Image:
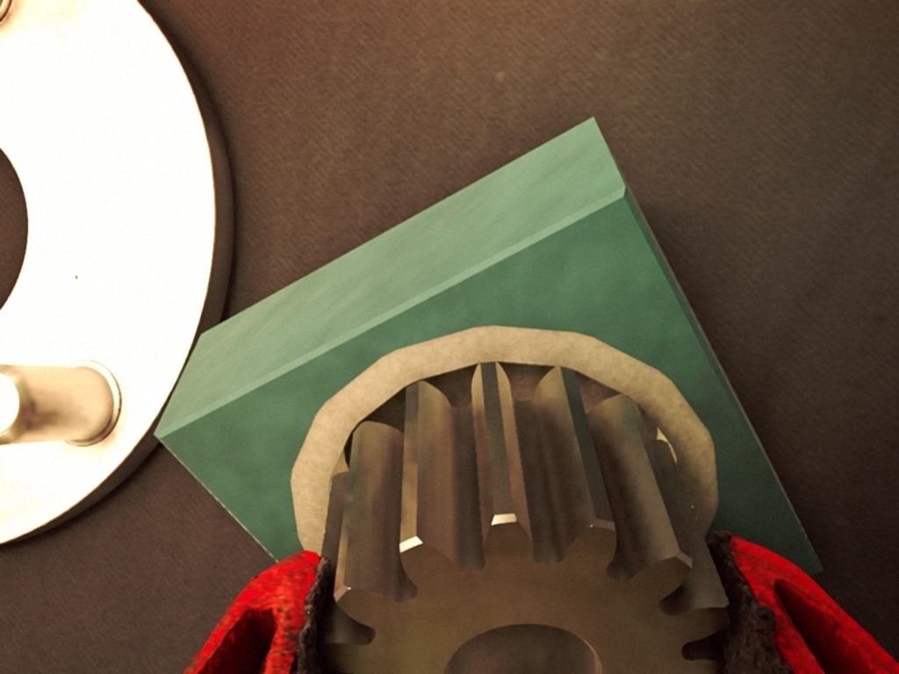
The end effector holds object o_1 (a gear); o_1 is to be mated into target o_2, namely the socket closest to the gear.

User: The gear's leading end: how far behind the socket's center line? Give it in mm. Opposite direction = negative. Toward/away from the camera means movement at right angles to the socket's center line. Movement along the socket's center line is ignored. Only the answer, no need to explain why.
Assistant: -5.9

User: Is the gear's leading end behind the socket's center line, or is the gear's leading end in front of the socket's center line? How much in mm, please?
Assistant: 5.9 mm in front

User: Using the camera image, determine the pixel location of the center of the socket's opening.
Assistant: (504, 508)

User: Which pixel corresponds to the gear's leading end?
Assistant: (503, 503)

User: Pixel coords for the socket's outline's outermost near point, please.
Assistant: (493, 361)

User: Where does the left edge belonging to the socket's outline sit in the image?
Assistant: (329, 519)

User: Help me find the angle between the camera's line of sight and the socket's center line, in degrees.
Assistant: 42.7

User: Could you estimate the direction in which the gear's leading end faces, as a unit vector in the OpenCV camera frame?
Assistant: [-0.02, -0.52, 0.86]

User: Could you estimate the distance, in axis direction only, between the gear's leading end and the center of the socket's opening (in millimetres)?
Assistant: 5.5

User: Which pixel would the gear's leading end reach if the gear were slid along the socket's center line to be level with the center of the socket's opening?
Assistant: (501, 474)

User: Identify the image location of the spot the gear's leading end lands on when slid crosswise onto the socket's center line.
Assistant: (506, 538)

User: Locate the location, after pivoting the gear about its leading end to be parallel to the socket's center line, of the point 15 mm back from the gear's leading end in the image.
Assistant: (510, 598)
